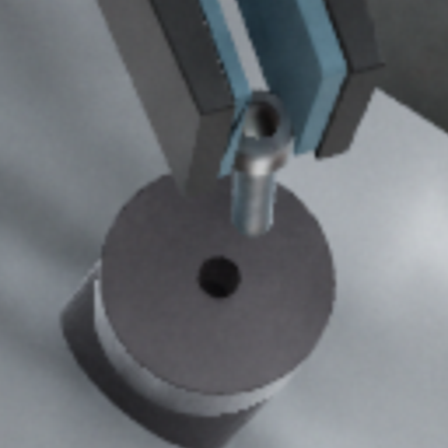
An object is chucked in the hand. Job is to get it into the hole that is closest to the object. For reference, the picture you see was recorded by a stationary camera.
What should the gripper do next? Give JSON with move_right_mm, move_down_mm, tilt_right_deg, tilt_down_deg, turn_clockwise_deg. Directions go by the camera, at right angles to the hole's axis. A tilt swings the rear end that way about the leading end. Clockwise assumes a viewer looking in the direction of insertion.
{"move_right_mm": -2.3, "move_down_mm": 3.4, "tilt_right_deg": 5, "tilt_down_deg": 14, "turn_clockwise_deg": 0}
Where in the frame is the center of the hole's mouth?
(219, 277)
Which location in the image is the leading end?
(252, 220)
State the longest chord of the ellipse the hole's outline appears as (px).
43 px
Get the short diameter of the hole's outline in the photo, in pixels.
41 px
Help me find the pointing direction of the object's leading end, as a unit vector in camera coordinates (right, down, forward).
[-0.10, 0.40, 0.91]
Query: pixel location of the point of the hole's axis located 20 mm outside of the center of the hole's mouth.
(234, 244)
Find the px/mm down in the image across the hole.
6.6
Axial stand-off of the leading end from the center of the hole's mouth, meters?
Can't tell exactly when looking along the axis: about 0.0100 to 0.0390 m. A side view would help.
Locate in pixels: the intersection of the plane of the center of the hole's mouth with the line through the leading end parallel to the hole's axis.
(234, 255)
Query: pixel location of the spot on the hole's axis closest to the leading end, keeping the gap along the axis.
(235, 243)
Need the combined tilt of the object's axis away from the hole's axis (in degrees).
15 degrees
